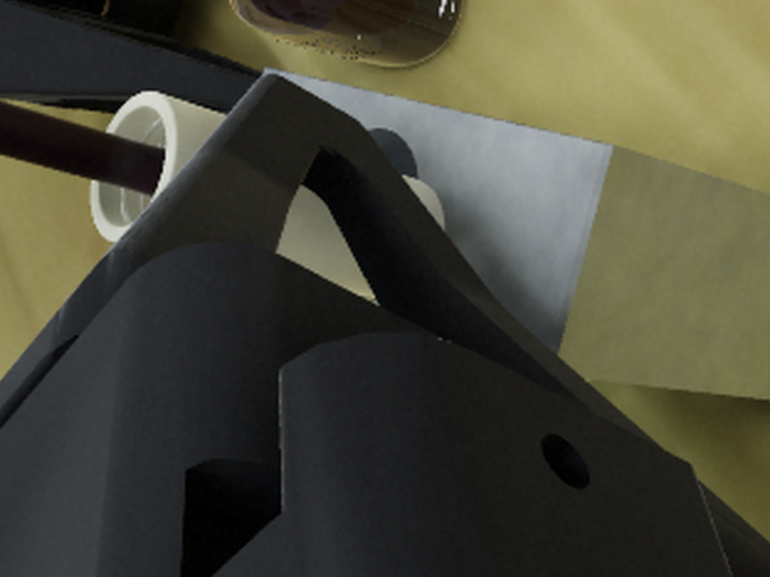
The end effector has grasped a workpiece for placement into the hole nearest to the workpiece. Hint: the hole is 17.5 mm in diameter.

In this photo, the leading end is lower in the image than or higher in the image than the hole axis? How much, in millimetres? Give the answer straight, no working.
5.2 mm lower

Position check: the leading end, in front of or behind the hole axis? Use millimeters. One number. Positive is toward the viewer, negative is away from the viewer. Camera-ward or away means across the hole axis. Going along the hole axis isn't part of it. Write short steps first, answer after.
Leading end at (401, 240), hole at (370, 192)
Gap along the axis ≈ 1.6 mm
Pushed straight in, it lands at (410, 241)
Its miss has a component of 49.3 px toward the viewer
Scale that way ≈ 5.41 px/mm
Offset = 49.3 / 5.41 = 9.1 mm
Final answer: 9.1

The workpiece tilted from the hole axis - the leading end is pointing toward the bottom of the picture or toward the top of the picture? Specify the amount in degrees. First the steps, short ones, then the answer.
Leading end at (401, 240)
50 mm back along its center line: (54, 144)
If it were straight, that would be at (62, 172)
The difference has a component of 24.9 px toward the top of the picture
At about 9.74 px/mm, that's 24.9 / 9.74 = 2.6 mm
Its tail end leans asin(2.6 / 50) = 3° that way, so its leading end points toward the bottom of the picture
Final answer: 3 degrees down

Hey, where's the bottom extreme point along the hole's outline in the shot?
(356, 257)

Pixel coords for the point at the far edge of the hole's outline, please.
(327, 184)

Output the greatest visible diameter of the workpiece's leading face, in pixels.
125

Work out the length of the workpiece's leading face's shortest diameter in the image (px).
83

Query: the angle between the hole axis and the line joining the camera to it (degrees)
46

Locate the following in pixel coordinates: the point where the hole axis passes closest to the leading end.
(361, 190)
